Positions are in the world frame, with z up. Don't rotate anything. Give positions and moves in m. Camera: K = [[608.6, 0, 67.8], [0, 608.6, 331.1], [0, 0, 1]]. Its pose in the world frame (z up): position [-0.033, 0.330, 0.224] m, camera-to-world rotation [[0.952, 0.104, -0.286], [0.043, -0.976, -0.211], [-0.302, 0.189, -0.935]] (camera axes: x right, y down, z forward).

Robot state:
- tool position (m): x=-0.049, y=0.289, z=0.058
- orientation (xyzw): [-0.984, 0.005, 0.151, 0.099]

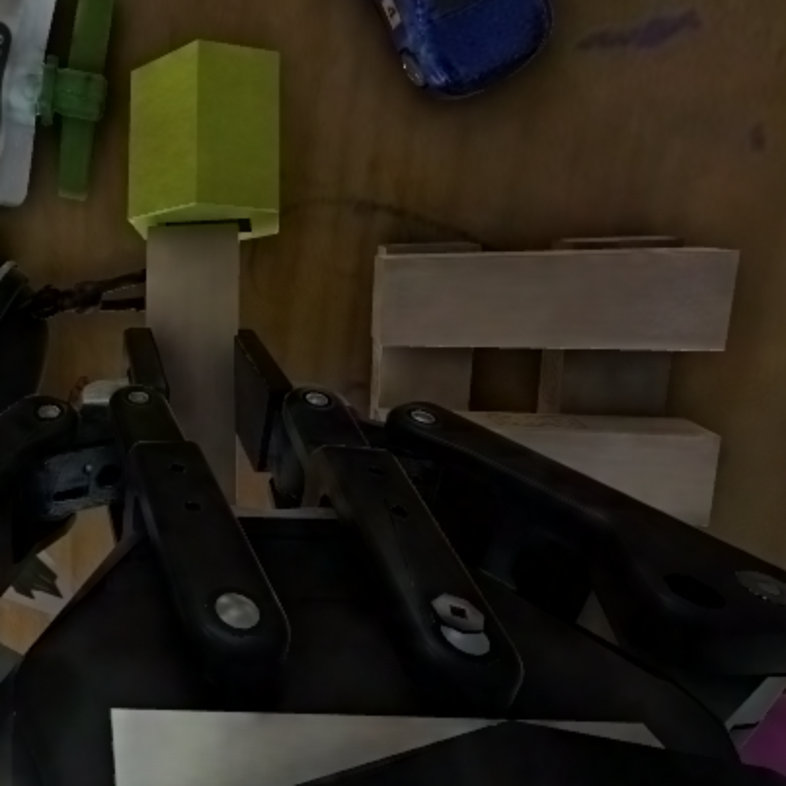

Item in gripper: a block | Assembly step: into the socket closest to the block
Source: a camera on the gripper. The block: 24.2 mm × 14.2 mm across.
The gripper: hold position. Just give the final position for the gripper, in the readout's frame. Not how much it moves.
x=-0.049, y=0.289, z=0.058
